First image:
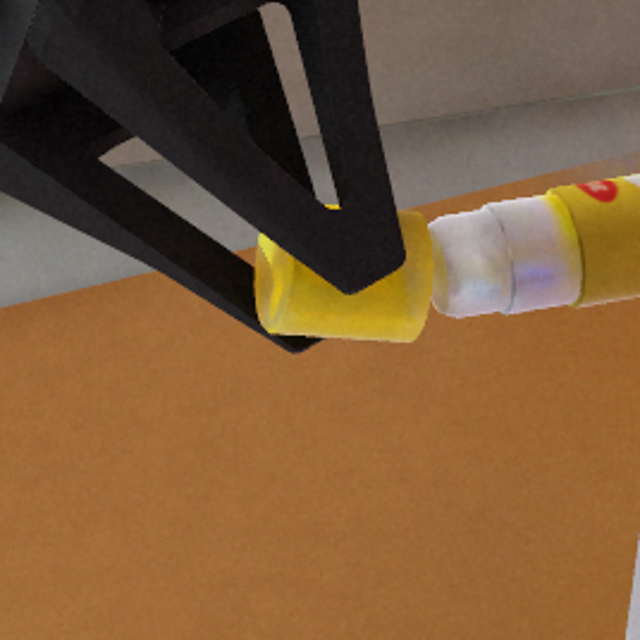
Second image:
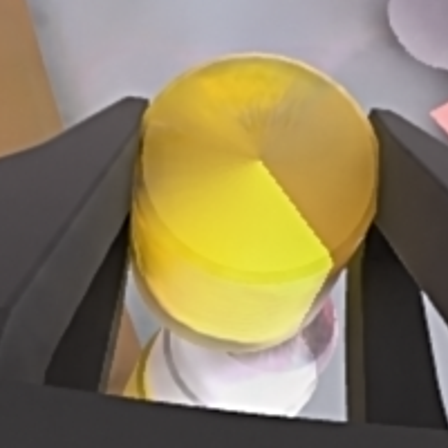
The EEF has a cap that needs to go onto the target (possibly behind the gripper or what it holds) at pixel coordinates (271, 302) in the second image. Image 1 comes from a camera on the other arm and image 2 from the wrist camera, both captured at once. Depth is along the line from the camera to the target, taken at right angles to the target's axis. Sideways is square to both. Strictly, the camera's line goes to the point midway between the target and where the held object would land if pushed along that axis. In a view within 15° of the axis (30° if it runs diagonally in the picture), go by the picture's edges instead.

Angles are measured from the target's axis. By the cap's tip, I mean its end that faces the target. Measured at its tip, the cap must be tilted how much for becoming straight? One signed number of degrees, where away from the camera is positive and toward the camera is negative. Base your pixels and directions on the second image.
-13°
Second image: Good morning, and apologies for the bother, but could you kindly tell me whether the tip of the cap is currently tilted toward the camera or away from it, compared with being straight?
Away
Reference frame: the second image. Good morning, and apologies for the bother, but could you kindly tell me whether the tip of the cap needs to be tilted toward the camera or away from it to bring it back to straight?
Toward
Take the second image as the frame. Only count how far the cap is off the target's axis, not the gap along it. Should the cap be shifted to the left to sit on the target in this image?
No
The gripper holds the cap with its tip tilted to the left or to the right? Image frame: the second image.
The tip is tilted to the right.
